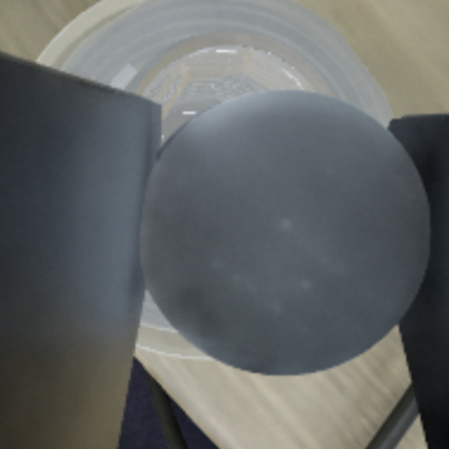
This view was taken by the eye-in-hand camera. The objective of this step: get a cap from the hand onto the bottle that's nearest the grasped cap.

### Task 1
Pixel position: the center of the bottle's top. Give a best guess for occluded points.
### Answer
(235, 137)
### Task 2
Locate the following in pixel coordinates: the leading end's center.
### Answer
(274, 229)
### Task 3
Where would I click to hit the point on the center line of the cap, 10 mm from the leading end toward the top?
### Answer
(286, 233)
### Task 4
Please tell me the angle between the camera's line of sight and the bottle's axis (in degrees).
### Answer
6
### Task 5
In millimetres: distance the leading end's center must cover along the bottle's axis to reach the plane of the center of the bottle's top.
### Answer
Unclear from nearly end-on: about 1 to 12 mm. A look from the side would help.
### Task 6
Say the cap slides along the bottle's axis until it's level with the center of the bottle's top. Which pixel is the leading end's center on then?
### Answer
(266, 227)
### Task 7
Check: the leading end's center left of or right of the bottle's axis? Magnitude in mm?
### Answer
4 mm right
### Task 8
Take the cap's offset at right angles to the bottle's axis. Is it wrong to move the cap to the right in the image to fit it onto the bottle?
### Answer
Yes
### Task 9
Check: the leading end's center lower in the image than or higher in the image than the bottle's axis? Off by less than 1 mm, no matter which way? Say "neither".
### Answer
Lower
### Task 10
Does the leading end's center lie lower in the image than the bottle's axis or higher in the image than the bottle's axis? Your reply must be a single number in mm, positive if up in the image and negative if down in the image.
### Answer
-10
